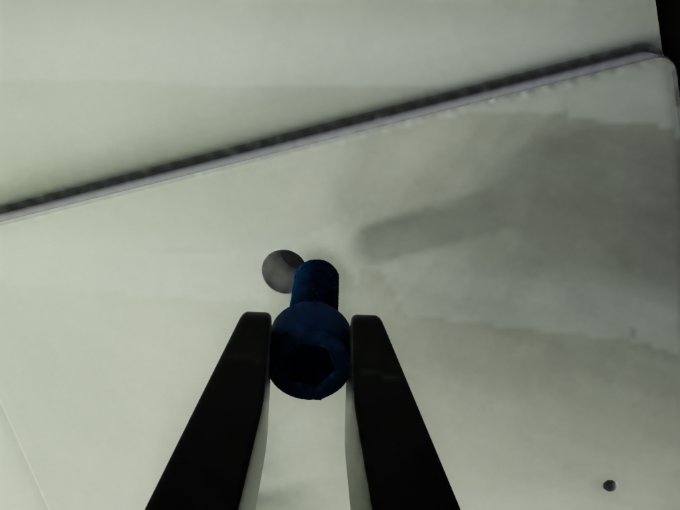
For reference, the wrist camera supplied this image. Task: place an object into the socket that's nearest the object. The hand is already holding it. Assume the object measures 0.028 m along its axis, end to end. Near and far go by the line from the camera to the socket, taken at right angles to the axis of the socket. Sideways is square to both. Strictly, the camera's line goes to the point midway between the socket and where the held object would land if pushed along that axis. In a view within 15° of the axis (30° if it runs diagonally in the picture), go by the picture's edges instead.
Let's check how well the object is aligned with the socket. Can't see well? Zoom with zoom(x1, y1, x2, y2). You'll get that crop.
zoom(260, 210, 460, 410)
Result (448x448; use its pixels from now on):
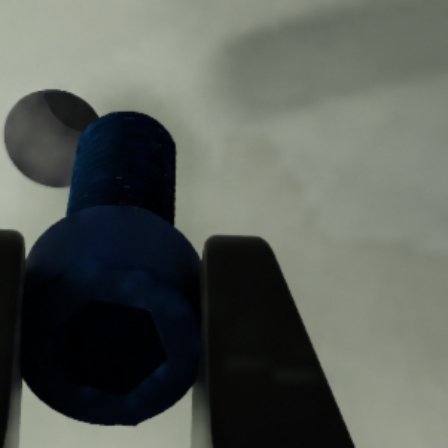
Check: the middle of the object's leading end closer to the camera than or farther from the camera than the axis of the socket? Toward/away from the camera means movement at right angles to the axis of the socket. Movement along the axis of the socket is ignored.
closer
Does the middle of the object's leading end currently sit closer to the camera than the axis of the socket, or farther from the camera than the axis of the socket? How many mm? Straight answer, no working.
closer, 6.6 mm
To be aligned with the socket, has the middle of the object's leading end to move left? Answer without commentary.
yes
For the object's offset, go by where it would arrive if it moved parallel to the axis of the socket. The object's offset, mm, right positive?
5.8 mm
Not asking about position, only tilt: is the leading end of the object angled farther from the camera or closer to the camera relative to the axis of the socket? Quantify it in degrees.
0 deg
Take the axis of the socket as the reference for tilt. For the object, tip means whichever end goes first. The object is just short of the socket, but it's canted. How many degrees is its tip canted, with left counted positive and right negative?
+10°
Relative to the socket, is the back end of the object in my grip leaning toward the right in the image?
Yes
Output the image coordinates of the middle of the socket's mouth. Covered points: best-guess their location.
(54, 139)
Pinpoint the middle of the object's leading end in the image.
(126, 153)
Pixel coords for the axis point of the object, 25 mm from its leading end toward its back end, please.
(110, 319)
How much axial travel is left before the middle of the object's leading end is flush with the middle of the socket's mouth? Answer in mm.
9.6 mm
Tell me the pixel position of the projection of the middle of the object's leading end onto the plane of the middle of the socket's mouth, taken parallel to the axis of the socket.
(147, 114)
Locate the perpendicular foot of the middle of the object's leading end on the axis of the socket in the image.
(27, 179)
